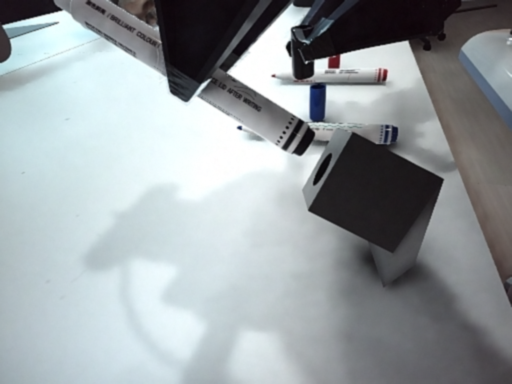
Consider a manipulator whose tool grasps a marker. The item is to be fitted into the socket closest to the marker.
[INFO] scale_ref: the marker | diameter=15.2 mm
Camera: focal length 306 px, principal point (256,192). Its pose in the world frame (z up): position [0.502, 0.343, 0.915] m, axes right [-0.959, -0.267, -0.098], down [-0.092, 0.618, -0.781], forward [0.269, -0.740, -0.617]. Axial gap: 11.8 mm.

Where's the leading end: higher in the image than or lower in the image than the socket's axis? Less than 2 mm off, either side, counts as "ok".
Higher
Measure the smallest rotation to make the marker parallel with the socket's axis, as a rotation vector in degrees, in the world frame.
[-2, 3, 3]
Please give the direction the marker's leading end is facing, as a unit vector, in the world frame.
[-0.85, 0.06, -0.52]
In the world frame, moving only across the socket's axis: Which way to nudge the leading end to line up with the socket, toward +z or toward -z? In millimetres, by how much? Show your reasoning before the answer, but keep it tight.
Move toward the bottom of the picture ≈ 6.7 mm, along [0.40, 0.52, -0.75]
Move further from the camera ≈ 5.9 mm, along [0.24, -0.85, -0.46]
z: 6.7 × -0.75 + 5.9 × -0.46 = -7.7 mm
Answer: 7.7 mm -z
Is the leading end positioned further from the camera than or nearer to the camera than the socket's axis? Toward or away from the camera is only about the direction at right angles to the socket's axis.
Nearer
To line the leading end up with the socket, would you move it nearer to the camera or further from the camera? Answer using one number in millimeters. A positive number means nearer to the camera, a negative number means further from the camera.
-5.9
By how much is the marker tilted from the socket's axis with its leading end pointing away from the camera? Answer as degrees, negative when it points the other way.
-1
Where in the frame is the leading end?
(308,145)
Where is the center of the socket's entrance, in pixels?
(322,169)
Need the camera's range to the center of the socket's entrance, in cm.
14.5 cm
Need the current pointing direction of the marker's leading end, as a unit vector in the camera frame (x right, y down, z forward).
[0.85, 0.52, 0.05]
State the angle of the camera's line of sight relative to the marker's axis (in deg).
84
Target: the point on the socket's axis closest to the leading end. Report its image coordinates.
(299,157)
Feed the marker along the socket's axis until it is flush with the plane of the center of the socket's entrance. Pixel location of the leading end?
(332,157)
